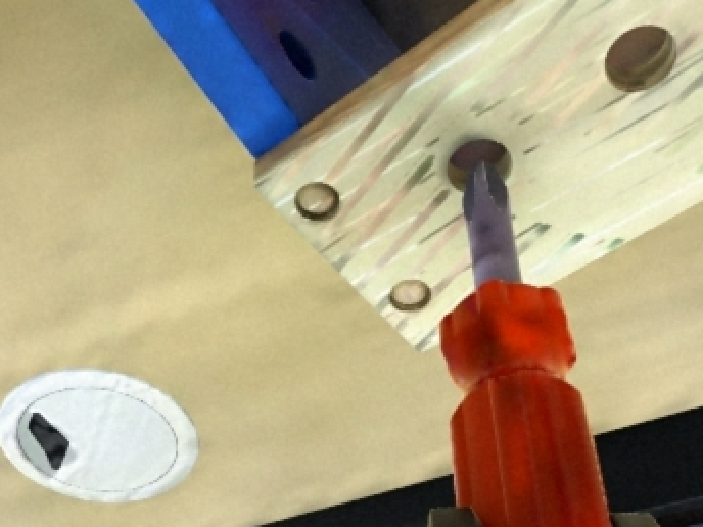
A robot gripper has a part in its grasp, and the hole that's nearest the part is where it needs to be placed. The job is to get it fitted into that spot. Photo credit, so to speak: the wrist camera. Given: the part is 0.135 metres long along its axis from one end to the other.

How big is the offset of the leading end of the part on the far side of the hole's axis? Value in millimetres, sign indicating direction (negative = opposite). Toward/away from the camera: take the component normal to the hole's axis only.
-3.5

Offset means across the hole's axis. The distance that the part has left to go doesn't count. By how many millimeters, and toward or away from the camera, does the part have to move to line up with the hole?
3.5 mm away from the camera.

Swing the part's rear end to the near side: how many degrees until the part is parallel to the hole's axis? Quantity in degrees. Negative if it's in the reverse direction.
-3

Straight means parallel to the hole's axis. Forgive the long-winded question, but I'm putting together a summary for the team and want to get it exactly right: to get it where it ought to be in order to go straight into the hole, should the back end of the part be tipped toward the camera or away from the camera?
Away

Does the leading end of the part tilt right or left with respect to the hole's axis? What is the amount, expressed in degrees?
right, 1°

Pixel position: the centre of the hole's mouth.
(480, 167)

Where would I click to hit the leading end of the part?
(481, 168)

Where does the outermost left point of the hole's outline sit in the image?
(448, 174)

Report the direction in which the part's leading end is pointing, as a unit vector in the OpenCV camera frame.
[0.01, -0.76, 0.65]

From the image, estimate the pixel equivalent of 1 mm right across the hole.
4.4

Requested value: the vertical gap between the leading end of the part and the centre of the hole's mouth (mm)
5.1 mm

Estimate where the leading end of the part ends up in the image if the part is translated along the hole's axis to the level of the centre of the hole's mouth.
(478, 154)

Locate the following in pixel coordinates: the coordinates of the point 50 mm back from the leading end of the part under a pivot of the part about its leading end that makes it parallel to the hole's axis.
(507, 321)

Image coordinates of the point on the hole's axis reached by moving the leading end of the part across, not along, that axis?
(482, 181)
